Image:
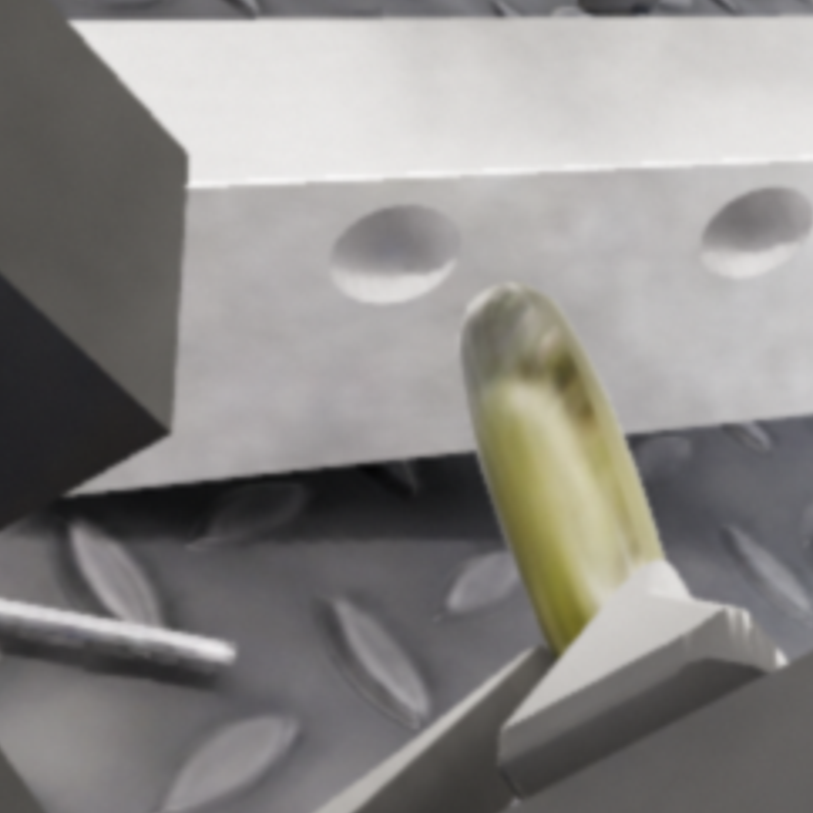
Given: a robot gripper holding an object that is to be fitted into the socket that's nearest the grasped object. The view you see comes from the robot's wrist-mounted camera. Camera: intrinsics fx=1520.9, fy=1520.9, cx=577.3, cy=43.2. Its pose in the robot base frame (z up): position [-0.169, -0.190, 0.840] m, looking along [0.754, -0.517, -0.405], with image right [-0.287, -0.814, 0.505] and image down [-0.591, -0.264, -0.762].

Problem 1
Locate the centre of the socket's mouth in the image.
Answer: [395, 255]
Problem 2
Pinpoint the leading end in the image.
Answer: [501, 304]
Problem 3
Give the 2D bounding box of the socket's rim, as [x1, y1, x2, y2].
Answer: [328, 205, 461, 303]
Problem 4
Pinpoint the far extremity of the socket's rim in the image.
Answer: [410, 298]
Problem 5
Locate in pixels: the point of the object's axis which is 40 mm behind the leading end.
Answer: [594, 567]
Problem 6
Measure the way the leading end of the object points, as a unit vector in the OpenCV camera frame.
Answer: [-0.32, -0.70, 0.64]
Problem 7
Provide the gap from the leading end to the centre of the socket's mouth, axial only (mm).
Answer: 15 mm
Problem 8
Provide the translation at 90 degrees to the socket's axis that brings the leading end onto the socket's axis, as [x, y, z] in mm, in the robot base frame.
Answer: [0.0, 9.3, -7.8]
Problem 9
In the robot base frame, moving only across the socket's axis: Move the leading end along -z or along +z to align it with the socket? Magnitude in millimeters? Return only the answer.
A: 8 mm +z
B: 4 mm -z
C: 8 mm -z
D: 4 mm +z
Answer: C
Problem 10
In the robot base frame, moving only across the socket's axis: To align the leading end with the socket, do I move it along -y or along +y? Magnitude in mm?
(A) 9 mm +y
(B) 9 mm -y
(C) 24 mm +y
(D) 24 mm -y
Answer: A
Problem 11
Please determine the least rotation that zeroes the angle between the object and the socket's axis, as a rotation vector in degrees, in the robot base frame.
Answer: [0, 6, -6]
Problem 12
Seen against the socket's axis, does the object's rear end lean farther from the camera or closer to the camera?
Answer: farther
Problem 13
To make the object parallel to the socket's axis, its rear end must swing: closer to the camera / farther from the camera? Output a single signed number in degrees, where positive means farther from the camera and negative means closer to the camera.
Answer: -9.1
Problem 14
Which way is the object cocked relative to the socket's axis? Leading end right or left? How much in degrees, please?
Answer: left, 0.7 deg
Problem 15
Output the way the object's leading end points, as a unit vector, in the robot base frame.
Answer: [0.99, 0.11, 0.11]
